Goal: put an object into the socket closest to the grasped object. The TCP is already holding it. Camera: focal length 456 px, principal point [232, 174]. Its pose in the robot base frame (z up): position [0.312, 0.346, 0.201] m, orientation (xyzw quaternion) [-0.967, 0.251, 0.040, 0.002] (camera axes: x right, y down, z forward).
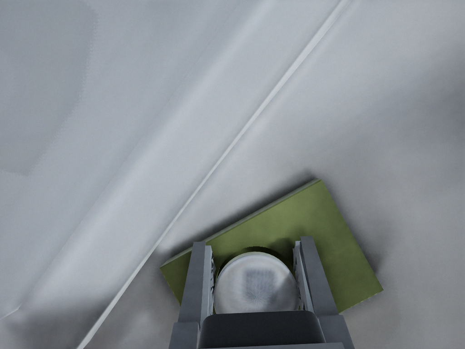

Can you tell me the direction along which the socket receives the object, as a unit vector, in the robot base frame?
[0.00, 0.00, -1.00]

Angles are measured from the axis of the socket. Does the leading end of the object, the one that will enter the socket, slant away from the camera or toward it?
away

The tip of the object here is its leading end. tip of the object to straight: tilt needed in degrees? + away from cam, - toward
-7°

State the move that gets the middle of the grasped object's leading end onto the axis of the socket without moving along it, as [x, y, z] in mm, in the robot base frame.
[0.0, -0.3, 0.0]

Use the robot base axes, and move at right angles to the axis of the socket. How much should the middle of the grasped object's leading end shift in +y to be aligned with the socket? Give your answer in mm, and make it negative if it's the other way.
0

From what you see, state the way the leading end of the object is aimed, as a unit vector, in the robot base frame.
[-0.10, -0.09, -0.99]

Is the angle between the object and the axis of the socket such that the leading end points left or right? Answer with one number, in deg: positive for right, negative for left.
-2

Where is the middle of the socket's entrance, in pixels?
[256, 288]

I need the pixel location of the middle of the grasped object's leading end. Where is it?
[255, 292]

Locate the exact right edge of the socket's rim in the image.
[298, 293]

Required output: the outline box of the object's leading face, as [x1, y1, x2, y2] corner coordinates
[215, 251, 296, 334]

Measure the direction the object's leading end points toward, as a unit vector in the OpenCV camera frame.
[0.03, 0.11, 0.99]

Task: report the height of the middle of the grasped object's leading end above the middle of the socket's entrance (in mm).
7

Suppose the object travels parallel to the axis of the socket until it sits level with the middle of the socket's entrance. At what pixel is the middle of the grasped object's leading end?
[256, 287]

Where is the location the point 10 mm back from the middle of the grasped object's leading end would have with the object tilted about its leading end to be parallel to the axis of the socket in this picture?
[254, 300]

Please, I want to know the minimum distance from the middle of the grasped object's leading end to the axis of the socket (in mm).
0
